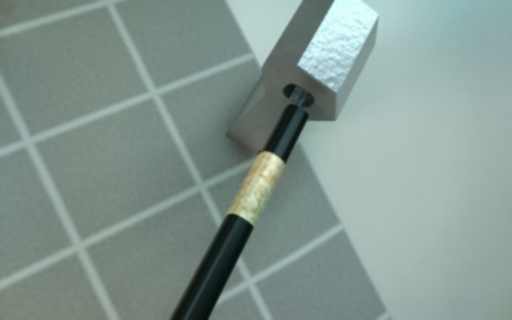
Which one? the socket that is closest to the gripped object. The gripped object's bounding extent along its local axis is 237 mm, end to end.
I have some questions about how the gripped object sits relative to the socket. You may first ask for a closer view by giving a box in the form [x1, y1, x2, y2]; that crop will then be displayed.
[210, 30, 370, 190]
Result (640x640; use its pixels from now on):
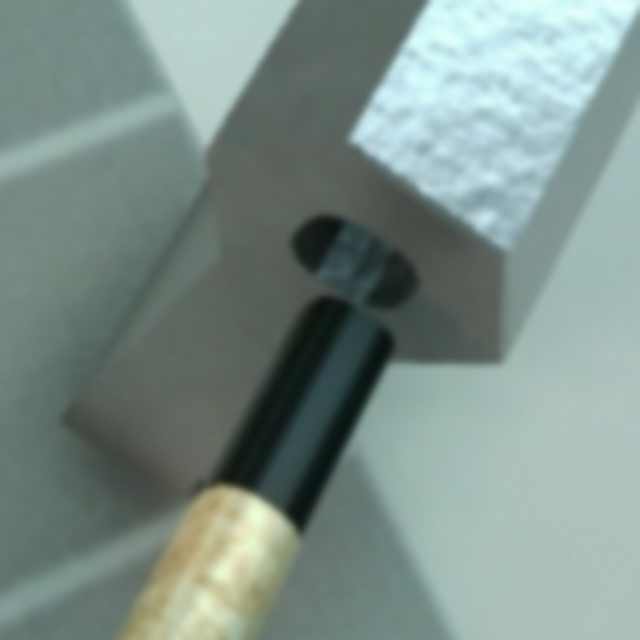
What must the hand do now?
Swing the gripped object's tail end 10 deg away from the viewer, pivoting on its leading end. Move the gripped object 2 mm to the left and 2 mm away from the viewer. Then slide it straight in.
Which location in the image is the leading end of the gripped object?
(347, 329)
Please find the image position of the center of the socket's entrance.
(354, 263)
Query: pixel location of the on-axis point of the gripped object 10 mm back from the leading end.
(295, 430)
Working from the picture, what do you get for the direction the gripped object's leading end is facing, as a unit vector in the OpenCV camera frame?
[0.40, -0.74, 0.53]
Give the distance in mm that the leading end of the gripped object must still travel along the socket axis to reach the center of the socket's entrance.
6 mm
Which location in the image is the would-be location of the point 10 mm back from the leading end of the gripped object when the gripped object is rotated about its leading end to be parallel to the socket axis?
(286, 439)
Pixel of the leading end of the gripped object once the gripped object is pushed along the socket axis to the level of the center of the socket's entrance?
(382, 266)
